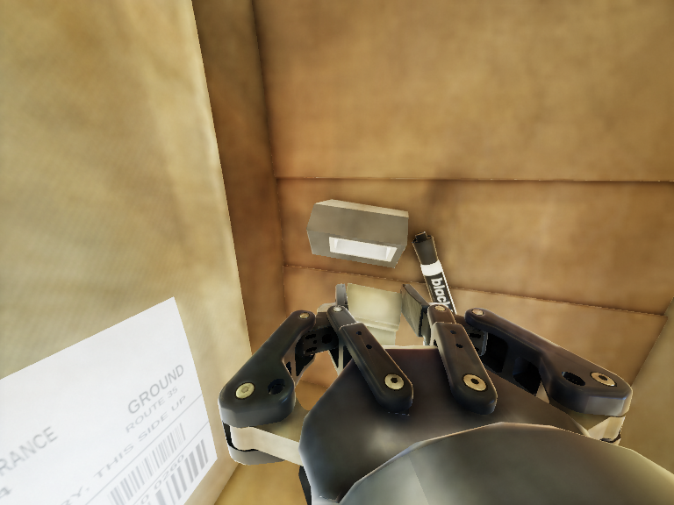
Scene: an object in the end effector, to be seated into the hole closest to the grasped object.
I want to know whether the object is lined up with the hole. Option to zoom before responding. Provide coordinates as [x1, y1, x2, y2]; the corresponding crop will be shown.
[310, 220, 440, 350]
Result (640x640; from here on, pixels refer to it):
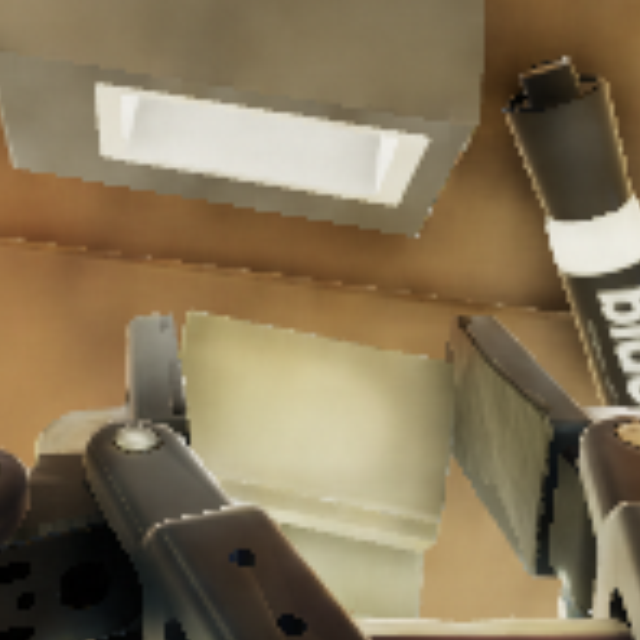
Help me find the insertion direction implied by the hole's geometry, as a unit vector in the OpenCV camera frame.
[0.19, -0.87, 0.45]
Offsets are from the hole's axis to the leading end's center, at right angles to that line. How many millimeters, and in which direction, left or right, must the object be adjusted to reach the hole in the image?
15 mm, left
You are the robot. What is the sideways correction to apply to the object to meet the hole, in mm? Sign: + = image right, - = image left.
-15 mm
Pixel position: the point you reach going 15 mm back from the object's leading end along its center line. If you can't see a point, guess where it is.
(302, 443)
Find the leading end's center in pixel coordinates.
(314, 352)
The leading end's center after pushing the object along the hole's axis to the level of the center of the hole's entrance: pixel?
(334, 197)
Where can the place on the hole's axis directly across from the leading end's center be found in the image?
(226, 308)
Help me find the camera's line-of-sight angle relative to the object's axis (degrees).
71
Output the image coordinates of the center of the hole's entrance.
(253, 147)
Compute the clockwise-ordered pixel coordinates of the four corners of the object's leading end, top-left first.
(187, 306), (463, 360), (433, 396), (183, 345)
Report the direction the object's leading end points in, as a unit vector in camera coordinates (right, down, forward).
[0.21, -0.86, 0.46]
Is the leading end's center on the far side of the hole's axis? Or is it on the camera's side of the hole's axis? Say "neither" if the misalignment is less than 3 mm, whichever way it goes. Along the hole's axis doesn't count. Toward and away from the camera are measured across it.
far side
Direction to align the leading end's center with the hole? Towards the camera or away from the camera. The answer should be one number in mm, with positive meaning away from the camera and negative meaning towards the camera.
-14
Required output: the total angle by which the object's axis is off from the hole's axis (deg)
1
